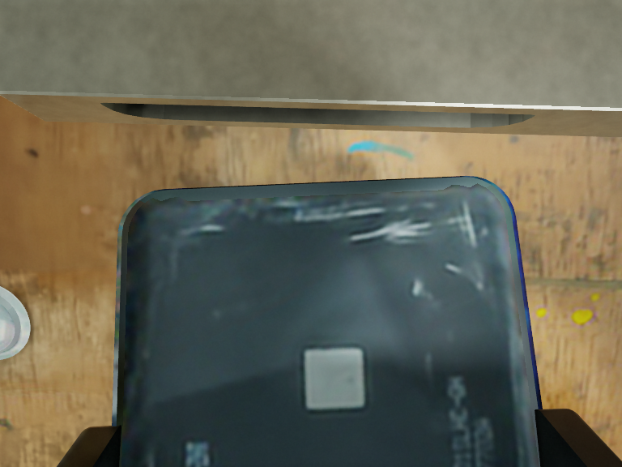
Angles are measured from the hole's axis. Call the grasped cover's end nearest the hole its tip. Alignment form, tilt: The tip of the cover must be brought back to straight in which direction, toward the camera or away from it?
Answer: The tip must be brought back 9° toward the camera.

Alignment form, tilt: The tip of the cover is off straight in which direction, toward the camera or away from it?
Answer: The tip is off straight by 9° away from the camera.

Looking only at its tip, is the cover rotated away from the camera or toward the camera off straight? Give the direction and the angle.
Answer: Away from the camera, 9°

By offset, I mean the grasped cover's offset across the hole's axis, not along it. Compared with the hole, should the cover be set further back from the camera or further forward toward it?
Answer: Further forward

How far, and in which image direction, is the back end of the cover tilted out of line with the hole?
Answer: 4° to the right

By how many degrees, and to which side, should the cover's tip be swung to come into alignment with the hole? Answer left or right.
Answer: 4 degrees, right
